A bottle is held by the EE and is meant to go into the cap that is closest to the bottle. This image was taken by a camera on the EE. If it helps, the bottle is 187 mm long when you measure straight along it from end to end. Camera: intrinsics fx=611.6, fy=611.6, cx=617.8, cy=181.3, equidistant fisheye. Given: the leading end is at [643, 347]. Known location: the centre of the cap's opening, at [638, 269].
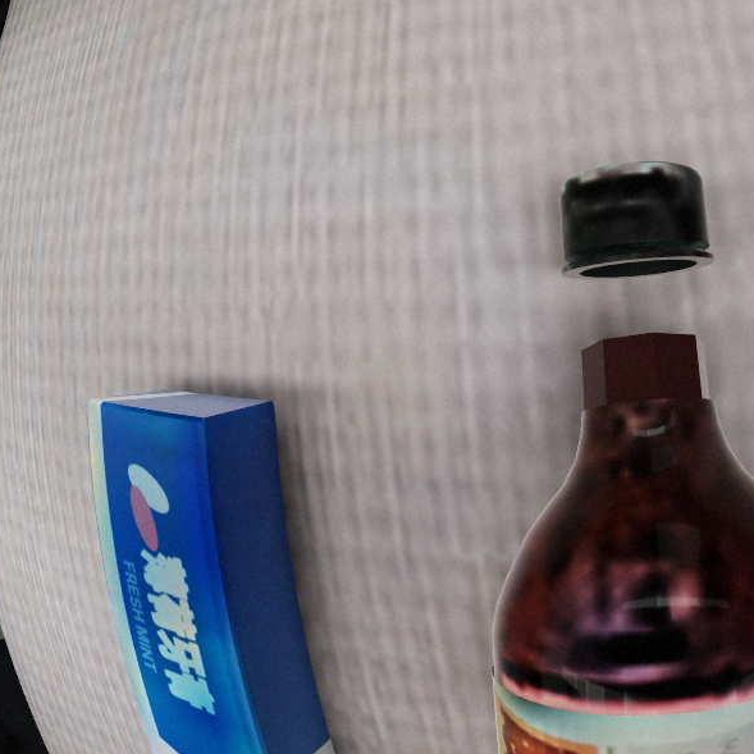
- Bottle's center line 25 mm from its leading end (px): [653, 475]
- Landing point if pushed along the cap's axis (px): [636, 270]
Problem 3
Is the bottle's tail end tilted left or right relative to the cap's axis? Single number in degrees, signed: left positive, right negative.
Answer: 0
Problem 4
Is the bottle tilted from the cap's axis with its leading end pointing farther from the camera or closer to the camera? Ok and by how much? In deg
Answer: 14° farther
